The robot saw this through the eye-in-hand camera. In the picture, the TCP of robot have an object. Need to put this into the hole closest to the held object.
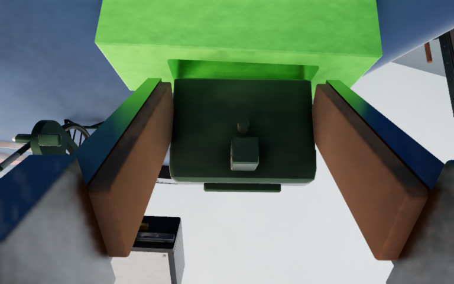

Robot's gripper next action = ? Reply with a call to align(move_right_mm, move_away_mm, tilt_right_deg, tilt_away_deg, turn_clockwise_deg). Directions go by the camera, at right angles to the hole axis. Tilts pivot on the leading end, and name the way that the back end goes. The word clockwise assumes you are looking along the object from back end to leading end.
align(-0.1, -0.2, -2, 1, 1)
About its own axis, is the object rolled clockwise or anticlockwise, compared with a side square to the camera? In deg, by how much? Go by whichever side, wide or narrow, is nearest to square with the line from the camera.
Clockwise, 3 degrees
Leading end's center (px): (241, 88)
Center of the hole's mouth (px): (241, 76)
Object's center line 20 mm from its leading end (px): (241, 146)
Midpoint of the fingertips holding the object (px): (242, 106)
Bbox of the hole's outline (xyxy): [166, 58, 320, 91]
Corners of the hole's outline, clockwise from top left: (166, 58), (320, 65), (304, 91), (175, 85)
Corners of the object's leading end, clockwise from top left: (173, 76), (312, 78), (300, 98), (180, 96)
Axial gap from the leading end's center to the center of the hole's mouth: 4 mm
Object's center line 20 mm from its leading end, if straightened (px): (239, 147)
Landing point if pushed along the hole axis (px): (241, 77)
